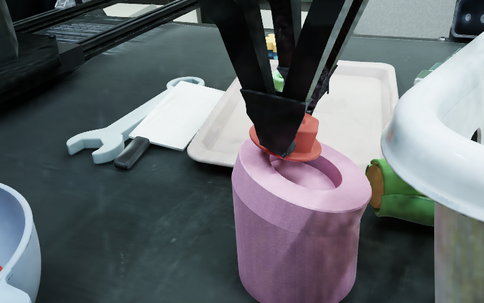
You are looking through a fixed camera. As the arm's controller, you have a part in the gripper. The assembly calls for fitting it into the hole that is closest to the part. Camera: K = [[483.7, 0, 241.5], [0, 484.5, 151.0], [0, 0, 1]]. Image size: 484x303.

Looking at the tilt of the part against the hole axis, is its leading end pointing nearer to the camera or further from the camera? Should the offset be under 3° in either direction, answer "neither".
neither

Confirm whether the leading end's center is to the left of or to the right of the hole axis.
left

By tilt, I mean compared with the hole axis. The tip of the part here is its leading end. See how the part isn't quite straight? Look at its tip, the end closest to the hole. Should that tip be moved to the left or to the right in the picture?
Left

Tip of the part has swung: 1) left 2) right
2
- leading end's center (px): (284, 142)
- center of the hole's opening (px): (306, 167)
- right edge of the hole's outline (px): (342, 180)
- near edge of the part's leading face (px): (277, 158)
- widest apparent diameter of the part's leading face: 75 px
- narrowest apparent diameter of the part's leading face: 33 px
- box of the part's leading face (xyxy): [248, 123, 320, 162]
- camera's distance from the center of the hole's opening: 22.8 cm
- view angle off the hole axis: 62°
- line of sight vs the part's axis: 64°
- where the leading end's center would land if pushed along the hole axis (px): (279, 156)
